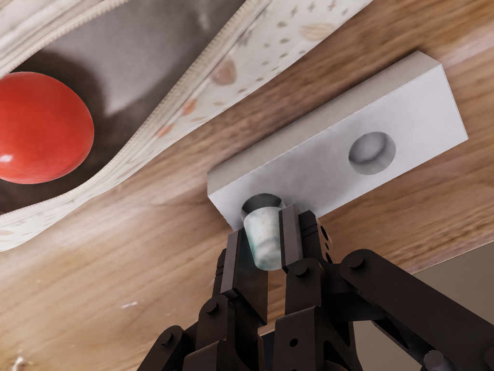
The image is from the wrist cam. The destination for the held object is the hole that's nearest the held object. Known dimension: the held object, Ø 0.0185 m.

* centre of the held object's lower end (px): (265, 219)
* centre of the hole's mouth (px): (263, 212)
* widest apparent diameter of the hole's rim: 46 px
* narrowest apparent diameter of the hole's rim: 38 px
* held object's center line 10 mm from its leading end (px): (270, 239)
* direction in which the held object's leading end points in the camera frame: [-0.17, -0.76, 0.62]
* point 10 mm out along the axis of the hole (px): (266, 226)
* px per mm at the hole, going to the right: 2.3
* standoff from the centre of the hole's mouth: 5.5 mm
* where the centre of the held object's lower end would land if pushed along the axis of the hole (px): (263, 212)
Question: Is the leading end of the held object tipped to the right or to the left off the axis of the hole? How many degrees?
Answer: 2° left
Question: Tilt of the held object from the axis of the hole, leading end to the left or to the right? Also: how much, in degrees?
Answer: 2° left
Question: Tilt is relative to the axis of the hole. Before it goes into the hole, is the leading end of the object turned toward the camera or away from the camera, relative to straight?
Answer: toward
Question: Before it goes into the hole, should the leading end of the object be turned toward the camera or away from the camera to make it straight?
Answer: away
